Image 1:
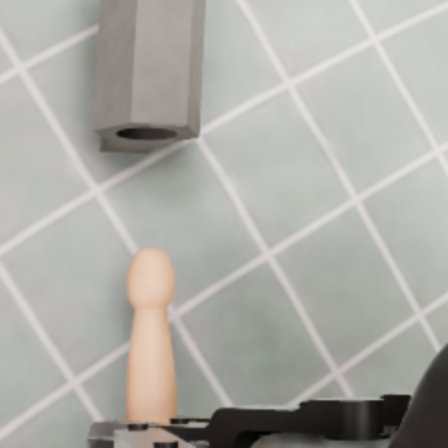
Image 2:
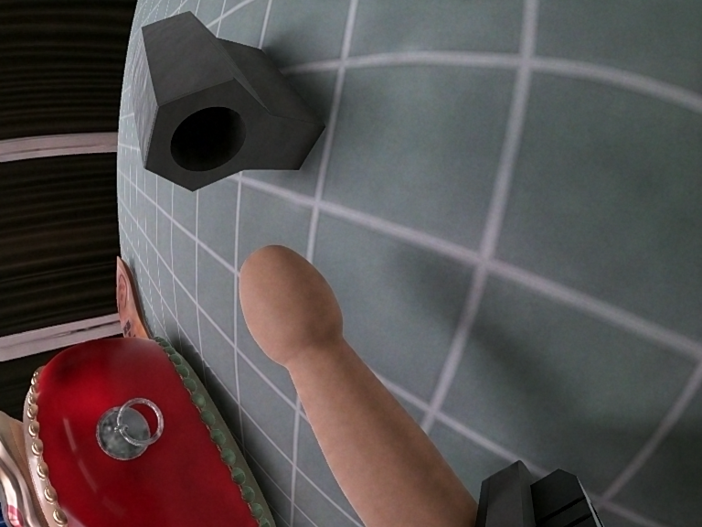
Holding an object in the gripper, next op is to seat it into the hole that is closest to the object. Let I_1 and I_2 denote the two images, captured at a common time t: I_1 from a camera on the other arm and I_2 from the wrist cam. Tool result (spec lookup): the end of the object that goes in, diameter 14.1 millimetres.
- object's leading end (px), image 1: (150, 246)
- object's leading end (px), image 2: (260, 254)
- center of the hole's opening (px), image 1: (146, 134)
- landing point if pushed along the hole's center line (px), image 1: (154, 133)
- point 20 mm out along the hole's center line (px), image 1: (144, 200)
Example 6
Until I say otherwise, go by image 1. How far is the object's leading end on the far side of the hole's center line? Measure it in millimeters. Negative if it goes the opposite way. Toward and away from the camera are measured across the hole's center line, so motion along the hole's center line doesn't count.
-1
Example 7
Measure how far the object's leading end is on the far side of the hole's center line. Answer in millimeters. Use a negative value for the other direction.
-1
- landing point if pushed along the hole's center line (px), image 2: (204, 134)
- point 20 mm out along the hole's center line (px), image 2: (237, 202)
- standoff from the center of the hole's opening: 34 mm
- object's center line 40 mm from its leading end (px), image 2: (395, 478)
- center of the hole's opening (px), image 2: (209, 141)
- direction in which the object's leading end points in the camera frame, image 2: [-0.52, -0.78, 0.33]
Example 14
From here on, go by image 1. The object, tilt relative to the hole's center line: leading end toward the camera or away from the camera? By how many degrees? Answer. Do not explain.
0 degrees
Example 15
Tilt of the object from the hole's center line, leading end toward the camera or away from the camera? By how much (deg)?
0 degrees
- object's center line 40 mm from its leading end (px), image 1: (150, 384)
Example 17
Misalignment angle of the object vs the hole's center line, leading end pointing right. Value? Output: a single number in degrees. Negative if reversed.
-1
